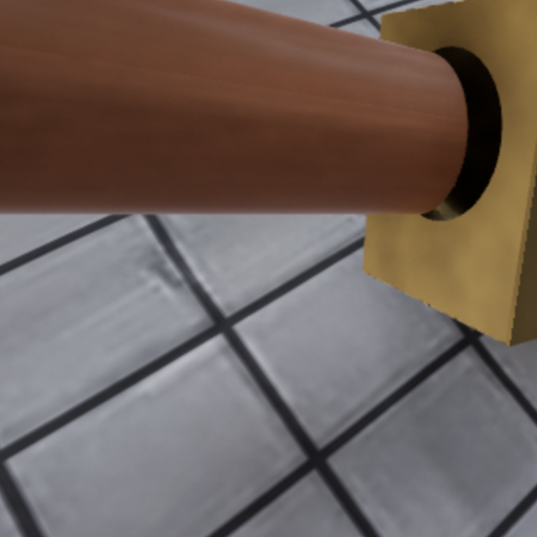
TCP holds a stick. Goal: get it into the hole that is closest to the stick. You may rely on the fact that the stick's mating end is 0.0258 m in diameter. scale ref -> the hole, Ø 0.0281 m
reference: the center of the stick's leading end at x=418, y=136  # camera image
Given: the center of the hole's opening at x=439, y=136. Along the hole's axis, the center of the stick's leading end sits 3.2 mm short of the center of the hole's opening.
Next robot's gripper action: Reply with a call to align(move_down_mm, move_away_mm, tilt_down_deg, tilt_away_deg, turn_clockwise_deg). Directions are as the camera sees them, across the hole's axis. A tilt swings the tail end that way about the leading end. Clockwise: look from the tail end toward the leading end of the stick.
align(-0.3, -1.5, 0, -3, 0)
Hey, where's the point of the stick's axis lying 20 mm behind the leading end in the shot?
x=301, y=122
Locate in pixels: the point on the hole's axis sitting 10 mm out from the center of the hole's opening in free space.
x=389, y=130
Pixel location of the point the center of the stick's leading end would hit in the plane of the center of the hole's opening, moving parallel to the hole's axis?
x=433, y=137
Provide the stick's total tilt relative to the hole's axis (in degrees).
3°
